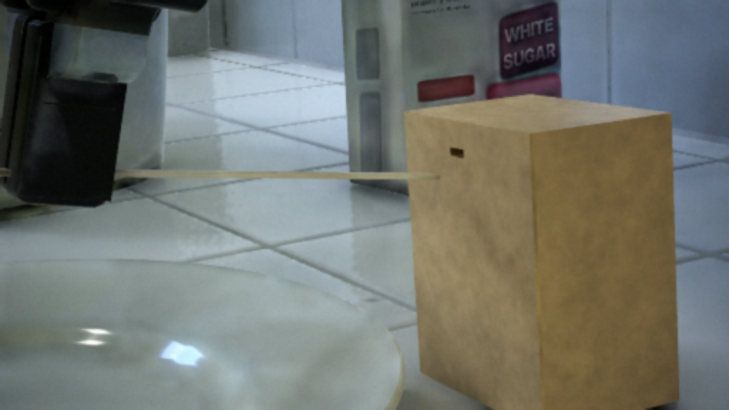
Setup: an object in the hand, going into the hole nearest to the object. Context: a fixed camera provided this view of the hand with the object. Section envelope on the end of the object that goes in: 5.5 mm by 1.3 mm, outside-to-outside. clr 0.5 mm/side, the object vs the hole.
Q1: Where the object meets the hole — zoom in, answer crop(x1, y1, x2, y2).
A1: crop(350, 110, 510, 270)
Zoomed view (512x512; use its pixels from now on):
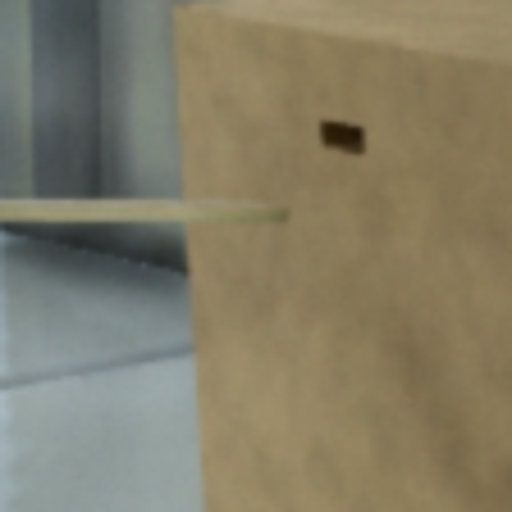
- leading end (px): (273, 212)
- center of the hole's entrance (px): (342, 137)
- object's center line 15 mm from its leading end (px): (117, 211)
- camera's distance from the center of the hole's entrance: 36.6 cm
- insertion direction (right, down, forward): [0.89, -0.14, 0.43]
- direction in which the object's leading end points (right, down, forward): [0.82, 0.00, 0.57]
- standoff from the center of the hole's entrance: 0.0032 m
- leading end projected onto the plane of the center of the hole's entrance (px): (308, 207)

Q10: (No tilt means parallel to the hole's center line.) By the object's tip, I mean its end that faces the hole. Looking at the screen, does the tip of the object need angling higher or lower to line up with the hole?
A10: Higher

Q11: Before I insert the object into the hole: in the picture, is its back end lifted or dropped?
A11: Lifted

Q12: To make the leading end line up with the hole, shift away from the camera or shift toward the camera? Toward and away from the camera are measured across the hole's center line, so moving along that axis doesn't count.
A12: toward

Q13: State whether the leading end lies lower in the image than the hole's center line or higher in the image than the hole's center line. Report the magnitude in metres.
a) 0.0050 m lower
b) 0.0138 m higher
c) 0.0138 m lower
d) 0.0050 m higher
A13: a

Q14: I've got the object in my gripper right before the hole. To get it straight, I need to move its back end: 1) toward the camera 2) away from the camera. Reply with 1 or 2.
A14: 2

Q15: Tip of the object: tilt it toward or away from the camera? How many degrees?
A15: Toward, 9°

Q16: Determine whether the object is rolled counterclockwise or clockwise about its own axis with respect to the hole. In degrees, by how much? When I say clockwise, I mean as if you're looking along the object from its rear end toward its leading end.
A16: Unclear from this view: somewhere between 25° clockwise and 6° counterclockwise. A closer look or another angle would help.
